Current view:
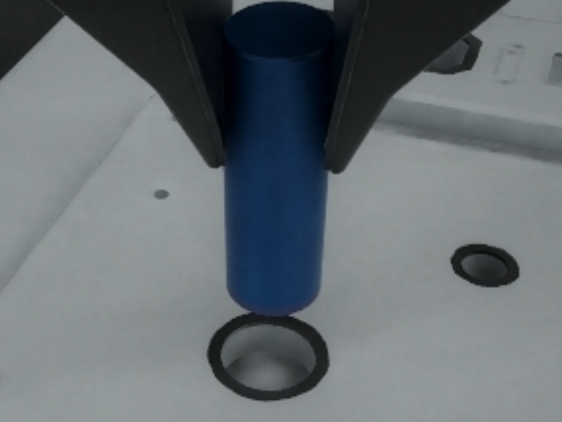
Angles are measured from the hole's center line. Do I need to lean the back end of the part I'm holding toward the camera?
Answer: No.
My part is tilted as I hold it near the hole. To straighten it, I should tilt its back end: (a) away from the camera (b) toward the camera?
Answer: a
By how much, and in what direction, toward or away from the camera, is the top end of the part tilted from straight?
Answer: 3° toward the camera
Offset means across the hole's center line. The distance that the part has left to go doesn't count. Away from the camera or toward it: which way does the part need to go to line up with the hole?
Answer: toward
